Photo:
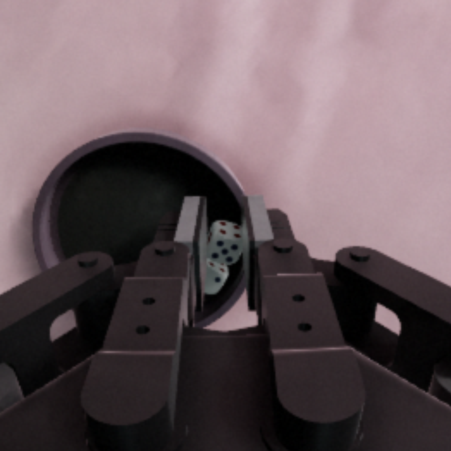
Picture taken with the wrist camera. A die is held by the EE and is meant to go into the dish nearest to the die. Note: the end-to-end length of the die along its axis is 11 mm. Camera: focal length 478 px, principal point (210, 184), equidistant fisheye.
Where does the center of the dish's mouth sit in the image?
(141, 246)

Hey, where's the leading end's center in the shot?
(224, 233)

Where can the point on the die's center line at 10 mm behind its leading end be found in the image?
(224, 250)

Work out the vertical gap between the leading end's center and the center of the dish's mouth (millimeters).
3.6

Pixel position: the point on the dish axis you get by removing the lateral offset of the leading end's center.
(139, 251)

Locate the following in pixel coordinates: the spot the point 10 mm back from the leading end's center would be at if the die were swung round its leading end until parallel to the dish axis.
(224, 246)

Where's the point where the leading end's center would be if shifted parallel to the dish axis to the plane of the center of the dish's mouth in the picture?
(224, 229)

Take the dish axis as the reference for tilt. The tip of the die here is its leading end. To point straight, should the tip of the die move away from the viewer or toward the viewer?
away

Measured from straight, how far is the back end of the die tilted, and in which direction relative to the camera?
8.5°, away from the camera

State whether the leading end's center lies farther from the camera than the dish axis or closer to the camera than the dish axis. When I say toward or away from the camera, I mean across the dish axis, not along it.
closer

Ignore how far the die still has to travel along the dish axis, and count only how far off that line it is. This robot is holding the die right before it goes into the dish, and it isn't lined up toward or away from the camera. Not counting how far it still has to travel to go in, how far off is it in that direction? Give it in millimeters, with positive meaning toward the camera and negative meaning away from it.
+12.2 mm

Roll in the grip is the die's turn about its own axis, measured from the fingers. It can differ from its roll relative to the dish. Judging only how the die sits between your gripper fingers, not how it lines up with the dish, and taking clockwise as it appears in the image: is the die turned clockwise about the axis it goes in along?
Yes

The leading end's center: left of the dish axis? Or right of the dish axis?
right

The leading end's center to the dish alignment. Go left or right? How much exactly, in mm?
28.0 mm left

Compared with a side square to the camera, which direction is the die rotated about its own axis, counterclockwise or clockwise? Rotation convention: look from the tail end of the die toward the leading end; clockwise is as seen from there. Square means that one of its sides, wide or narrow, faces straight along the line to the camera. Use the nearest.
clockwise
